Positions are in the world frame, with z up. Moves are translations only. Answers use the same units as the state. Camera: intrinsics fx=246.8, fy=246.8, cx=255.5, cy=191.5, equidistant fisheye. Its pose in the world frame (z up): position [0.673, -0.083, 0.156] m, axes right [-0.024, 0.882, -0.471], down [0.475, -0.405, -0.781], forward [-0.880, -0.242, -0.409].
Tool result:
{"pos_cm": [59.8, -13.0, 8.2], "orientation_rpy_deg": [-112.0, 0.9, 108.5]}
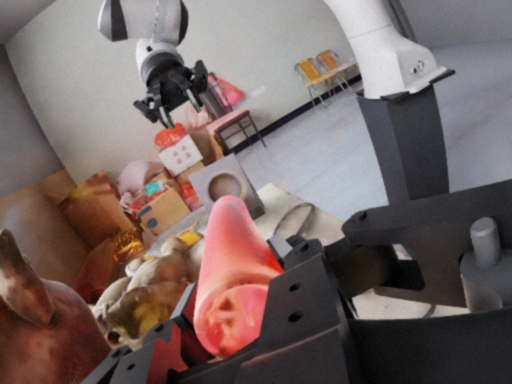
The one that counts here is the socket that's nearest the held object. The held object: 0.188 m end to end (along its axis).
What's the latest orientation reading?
[-112.0, 0.9, 108.5]

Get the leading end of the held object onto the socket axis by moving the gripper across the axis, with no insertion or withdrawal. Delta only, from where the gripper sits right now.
[-0.9, 0.4, 2.1]
